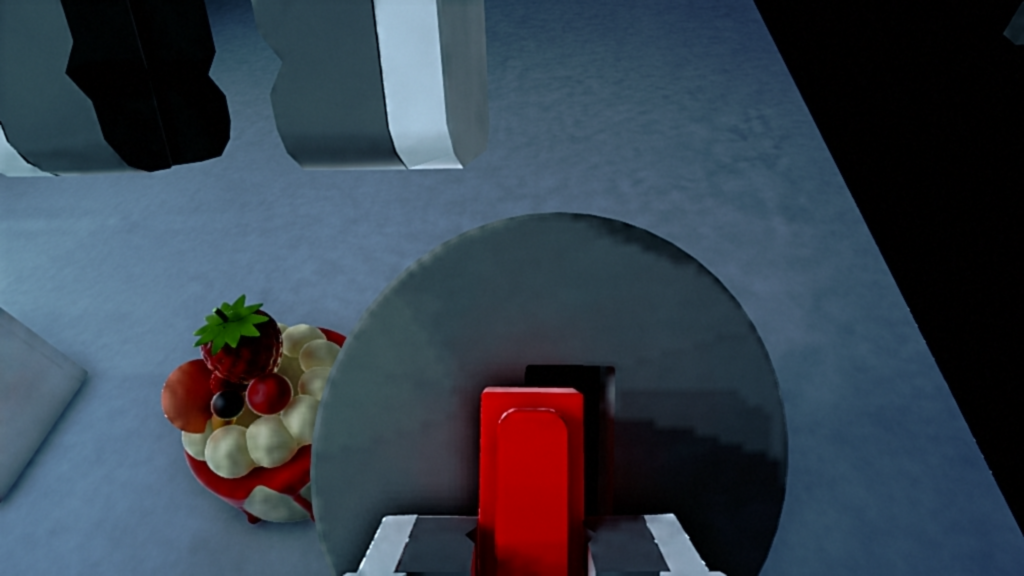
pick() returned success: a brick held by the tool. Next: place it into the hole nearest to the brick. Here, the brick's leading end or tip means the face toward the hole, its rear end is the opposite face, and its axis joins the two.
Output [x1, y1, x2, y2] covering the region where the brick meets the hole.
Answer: [460, 236, 800, 576]
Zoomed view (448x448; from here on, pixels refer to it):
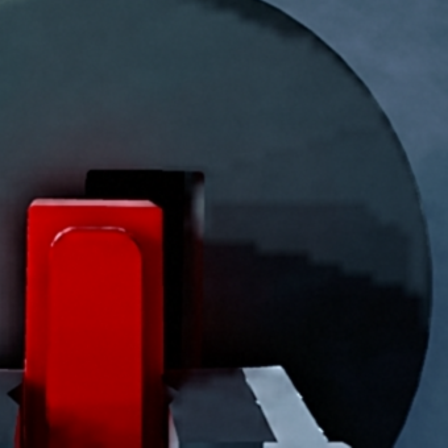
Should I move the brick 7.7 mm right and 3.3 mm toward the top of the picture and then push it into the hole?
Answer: No. Tilt the brick's rear end 9.7° right and 4.1° toward the bottom of the picture, pivoting on its leading end. Then make that move, and slide it straight in.
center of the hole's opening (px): (143, 290)
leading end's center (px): (91, 323)
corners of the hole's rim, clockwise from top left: (86, 169), (204, 171), (200, 410), (79, 415)
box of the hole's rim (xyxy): [79, 169, 204, 415]
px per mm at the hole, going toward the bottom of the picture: 7.5
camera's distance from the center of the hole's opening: 10.0 cm
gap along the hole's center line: 2.7 mm
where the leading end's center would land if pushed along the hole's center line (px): (87, 317)
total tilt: 10.6°
